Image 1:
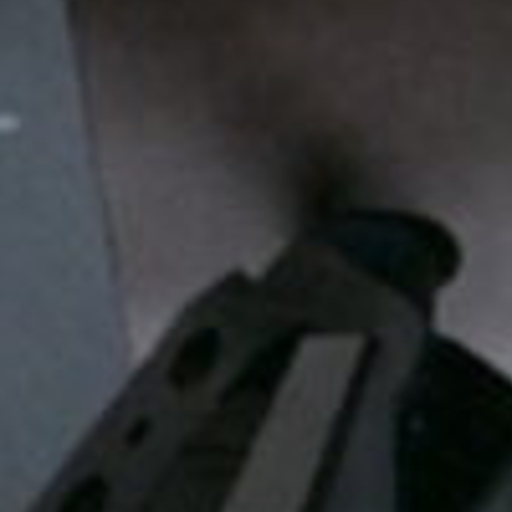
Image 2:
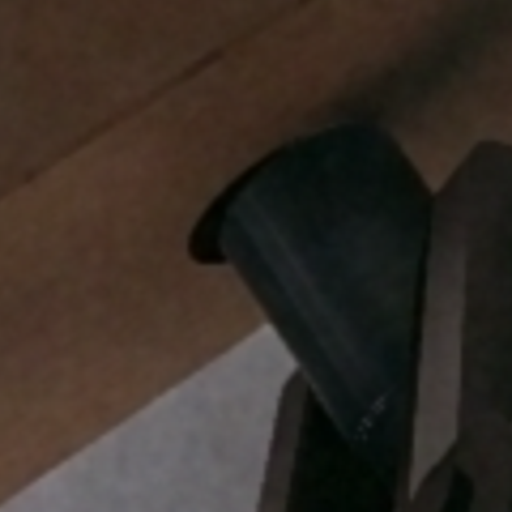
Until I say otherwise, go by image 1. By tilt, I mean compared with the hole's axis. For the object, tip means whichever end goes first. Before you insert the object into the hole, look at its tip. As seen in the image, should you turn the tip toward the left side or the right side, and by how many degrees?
The left side, 6 degrees
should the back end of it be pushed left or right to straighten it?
right
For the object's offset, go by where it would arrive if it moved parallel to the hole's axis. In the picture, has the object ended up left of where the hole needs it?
Yes
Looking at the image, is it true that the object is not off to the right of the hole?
Yes
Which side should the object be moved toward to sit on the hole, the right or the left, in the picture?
right
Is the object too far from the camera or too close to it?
Too close to the camera, by 1.6 mm.
